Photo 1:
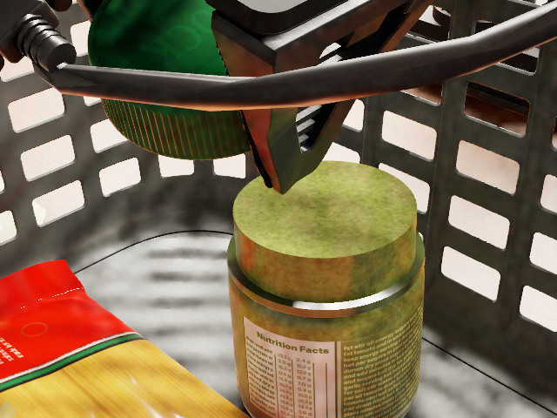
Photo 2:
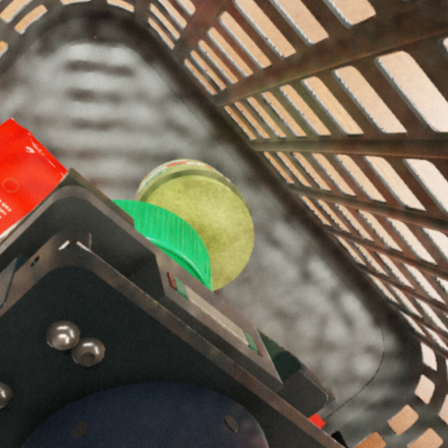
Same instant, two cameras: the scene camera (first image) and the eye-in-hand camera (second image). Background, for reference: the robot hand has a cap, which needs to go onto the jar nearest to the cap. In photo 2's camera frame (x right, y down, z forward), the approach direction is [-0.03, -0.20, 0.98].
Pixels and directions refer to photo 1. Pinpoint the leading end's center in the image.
(212, 74)

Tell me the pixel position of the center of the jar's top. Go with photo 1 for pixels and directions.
(324, 204)

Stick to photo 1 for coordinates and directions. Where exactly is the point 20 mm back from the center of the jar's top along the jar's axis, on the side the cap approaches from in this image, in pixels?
(323, 150)

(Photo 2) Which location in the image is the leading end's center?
(125, 270)

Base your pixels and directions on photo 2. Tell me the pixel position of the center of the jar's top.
(195, 238)

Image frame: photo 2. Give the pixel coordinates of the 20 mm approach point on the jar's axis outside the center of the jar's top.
(200, 250)

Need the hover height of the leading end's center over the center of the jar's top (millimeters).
47

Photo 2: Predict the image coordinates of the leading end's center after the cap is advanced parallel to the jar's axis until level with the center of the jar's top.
(130, 238)

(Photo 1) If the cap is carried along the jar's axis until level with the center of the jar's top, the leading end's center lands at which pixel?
(223, 208)

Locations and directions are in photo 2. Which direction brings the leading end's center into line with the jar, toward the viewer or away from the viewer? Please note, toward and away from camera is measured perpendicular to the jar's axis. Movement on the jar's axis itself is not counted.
away

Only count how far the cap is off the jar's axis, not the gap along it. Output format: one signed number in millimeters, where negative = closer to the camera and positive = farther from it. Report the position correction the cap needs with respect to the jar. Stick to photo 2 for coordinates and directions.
5

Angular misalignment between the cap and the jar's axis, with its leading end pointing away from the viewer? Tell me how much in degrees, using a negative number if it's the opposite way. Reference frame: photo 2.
-21

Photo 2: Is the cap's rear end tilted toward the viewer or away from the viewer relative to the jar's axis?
away

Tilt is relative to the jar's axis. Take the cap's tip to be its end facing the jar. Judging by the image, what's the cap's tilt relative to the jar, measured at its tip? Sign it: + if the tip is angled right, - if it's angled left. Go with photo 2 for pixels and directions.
6°

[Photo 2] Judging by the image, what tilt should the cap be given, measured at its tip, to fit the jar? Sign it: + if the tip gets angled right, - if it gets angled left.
-6°

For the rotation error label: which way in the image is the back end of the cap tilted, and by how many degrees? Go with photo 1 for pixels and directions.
Left, 3°
